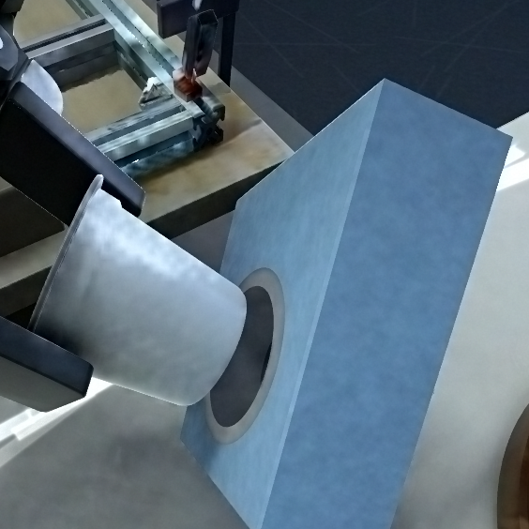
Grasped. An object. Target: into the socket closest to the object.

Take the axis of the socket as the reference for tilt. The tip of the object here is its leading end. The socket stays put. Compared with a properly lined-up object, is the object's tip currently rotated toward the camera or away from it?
The tip is rotated 3° away from the camera.

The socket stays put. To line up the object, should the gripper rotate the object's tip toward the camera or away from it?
Rotate the tip 3° toward the camera.

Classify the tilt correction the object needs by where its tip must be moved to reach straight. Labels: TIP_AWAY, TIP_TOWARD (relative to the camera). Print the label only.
TIP_TOWARD

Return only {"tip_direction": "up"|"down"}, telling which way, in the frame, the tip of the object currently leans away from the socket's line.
{"tip_direction": "down"}

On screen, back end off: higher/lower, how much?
Higher, 12°

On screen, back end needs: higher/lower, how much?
Lower, 12°

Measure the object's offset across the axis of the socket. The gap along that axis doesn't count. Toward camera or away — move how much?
3.2 mm toward the camera.
